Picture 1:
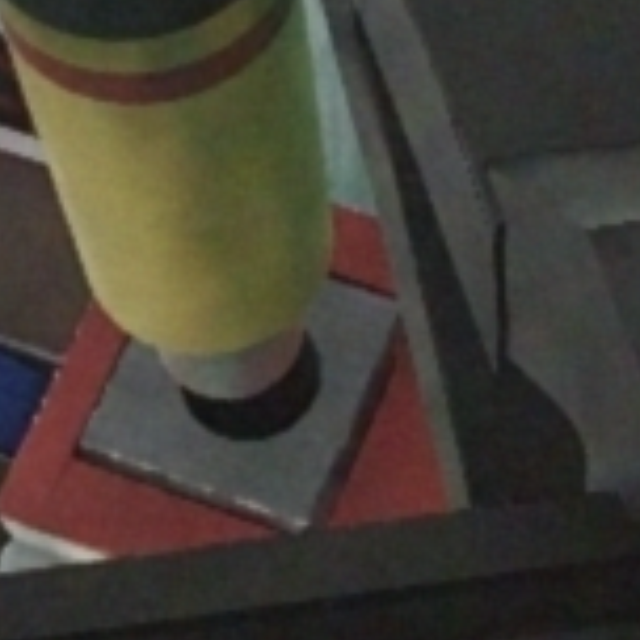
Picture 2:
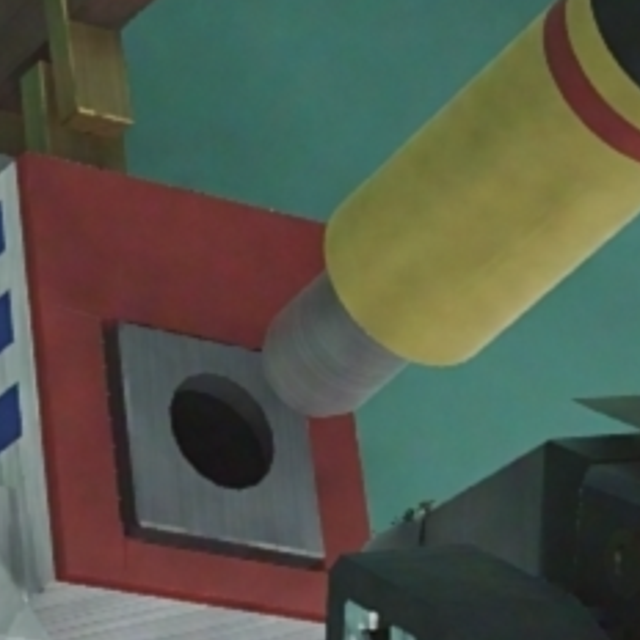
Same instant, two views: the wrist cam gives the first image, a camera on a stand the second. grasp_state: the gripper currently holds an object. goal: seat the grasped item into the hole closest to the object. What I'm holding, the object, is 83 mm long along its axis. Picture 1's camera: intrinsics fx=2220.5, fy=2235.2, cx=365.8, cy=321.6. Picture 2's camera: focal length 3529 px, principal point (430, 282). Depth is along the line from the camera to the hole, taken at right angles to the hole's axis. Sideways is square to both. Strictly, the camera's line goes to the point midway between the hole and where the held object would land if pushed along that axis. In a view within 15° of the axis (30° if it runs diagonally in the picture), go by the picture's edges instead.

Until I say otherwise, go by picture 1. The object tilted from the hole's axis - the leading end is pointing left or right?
left

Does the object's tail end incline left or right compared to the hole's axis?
right

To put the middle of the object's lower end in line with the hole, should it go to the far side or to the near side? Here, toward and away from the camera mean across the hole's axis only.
far side

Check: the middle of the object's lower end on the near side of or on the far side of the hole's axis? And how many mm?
near side, 2.7 mm

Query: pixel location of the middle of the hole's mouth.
(250, 375)

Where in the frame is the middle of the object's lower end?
(232, 344)

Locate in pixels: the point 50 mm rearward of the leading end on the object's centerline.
(167, 63)

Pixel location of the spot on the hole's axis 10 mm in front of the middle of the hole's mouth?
(233, 334)

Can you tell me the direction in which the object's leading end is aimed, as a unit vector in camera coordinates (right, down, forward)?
[0.05, 0.44, 0.90]

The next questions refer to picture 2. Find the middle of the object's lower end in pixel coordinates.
(304, 372)

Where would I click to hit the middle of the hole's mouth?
(222, 431)

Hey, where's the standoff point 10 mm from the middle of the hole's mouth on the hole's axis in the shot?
(272, 395)

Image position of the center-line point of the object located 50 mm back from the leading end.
(561, 139)

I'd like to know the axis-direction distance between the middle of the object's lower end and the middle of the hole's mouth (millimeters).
13.6 mm

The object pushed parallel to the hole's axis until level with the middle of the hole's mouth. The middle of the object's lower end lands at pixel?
(236, 421)

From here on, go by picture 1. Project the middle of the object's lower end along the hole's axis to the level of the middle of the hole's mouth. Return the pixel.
(256, 398)
